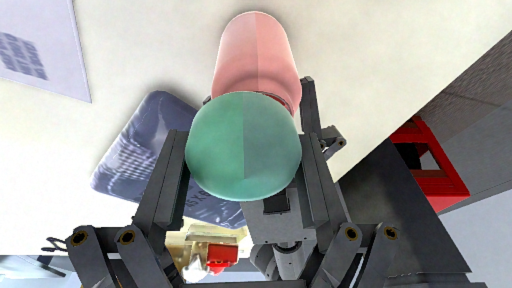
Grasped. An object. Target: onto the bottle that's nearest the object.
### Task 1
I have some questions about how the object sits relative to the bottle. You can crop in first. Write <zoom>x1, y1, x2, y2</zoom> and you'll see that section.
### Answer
<zoom>150, 80, 330, 260</zoom>
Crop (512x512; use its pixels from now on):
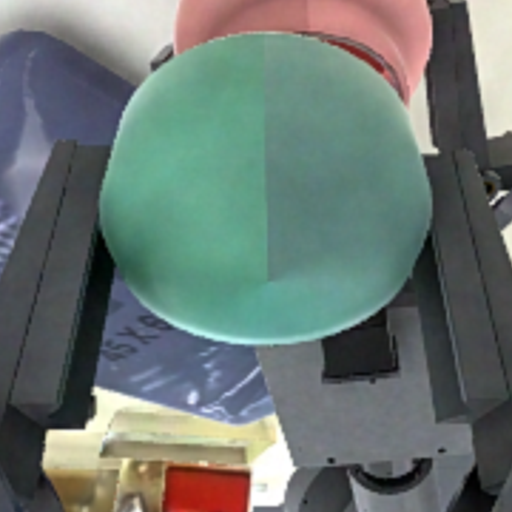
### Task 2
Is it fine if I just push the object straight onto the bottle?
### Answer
No. Tilt the object's back end 12 degrees to the far side, pivoting on its leading end. Shift the object 0.010 m right. Then slide it straight on.
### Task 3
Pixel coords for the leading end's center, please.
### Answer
(268, 159)
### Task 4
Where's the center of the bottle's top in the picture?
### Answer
(305, 110)
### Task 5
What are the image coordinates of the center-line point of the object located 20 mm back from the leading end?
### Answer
(268, 211)
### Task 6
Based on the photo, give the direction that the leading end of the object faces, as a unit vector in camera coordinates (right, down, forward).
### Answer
[-0.05, -0.62, 0.78]
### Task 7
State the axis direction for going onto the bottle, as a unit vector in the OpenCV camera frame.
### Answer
[-0.03, -0.77, 0.64]
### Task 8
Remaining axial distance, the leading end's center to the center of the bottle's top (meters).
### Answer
0.018 m
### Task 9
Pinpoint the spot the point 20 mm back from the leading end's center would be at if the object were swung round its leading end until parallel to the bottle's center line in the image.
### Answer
(267, 223)
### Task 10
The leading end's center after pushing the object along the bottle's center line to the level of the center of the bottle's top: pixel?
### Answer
(268, 110)
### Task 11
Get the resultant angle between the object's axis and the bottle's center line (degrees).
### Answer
12 degrees
